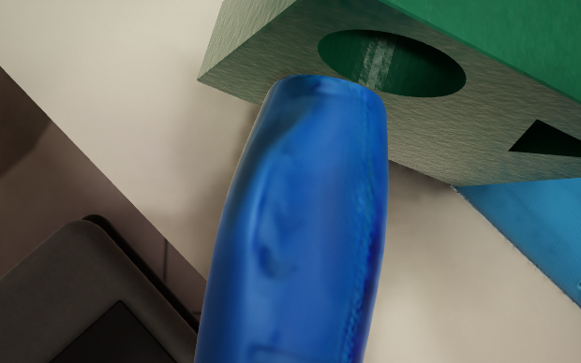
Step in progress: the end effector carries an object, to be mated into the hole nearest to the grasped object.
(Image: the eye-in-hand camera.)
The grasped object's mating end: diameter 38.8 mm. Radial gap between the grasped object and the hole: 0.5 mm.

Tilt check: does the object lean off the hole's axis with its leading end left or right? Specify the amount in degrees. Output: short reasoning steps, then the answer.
Leading end at [329, 92]
50 mm back along its center line: [292, 286]
If it were straight, that would be at [273, 282]
The difference has a component of 18.7 px right
At about 4.13 px/mm, that's 18.7 / 4.13 = 4.5 mm
Its rear end leans asin(4.5 / 50) = 5° that way, so its leading end points left
Answer: Left, 5 deg
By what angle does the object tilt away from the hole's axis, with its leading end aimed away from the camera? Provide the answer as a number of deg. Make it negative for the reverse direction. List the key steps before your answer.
If it were straight, the object would be seen about 71° from end-on
It's seen about 71° from end-on
Its rear end leans 71 - 71 = 0°
Answer: 0
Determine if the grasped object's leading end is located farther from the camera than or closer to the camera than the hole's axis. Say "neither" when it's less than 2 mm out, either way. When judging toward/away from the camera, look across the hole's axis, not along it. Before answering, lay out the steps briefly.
Leading end at [329, 92], hole at [390, 66]
Gap along the axis ≈ 12.5 mm
Pushed straight in, it lands at [342, 47]
Its miss has a component of 5.8 px closer to the camera
Scale that way ≈ 1.5 px/mm
Offset = 5.8 / 1.5 = 3.9 mm
Answer: Closer
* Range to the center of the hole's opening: 17.1 cm
